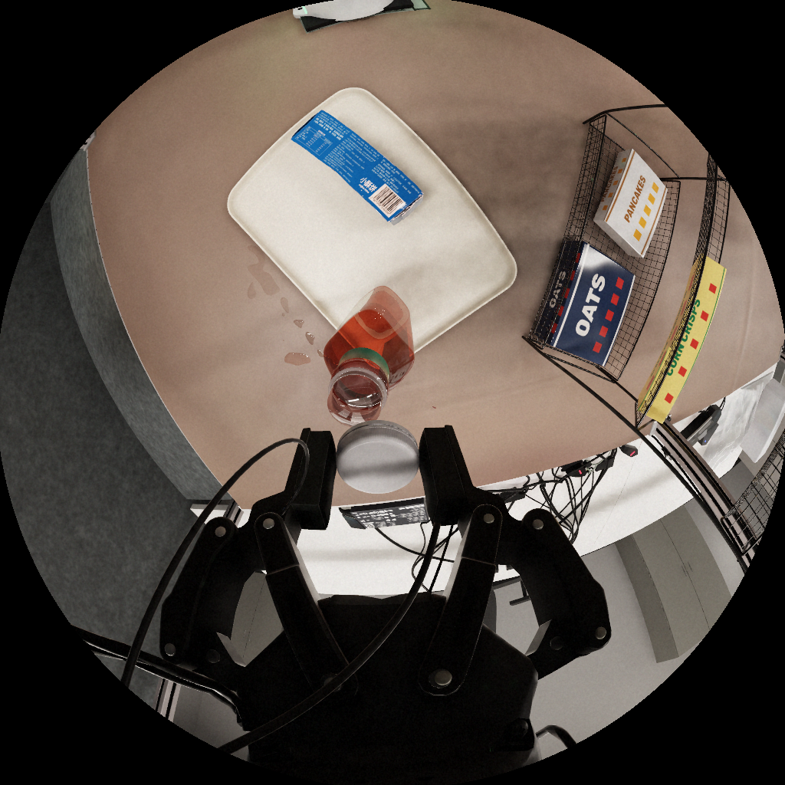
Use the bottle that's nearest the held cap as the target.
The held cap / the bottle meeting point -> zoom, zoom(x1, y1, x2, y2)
zoom(330, 290, 530, 490)
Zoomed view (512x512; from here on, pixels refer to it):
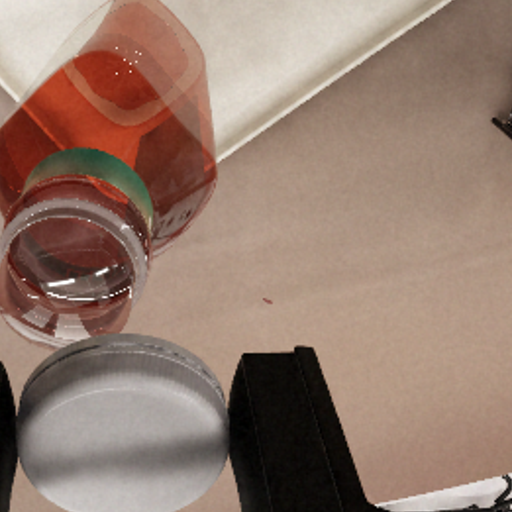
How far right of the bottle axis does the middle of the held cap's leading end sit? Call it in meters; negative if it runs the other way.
+0.018
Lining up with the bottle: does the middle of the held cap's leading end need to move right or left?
Left
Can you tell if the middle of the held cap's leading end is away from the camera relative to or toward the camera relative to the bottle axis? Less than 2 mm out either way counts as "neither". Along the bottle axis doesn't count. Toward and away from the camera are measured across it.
Toward
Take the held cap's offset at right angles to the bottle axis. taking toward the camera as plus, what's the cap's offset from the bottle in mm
+8 mm
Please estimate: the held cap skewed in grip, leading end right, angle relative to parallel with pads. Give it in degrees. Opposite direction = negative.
0
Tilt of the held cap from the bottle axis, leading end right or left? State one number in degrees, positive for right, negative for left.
-5
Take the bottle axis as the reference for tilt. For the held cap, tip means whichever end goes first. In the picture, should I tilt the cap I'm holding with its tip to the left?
No
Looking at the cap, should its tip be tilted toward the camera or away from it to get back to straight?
toward
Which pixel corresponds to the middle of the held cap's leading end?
x=122, y=416
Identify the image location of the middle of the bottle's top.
x=61, y=299
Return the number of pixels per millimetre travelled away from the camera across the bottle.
3.3
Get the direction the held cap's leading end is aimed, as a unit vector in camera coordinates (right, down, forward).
[-0.06, -0.50, 0.86]
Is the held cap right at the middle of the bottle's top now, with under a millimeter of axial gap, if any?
No
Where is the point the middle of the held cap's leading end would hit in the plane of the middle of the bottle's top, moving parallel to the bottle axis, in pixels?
x=137, y=288
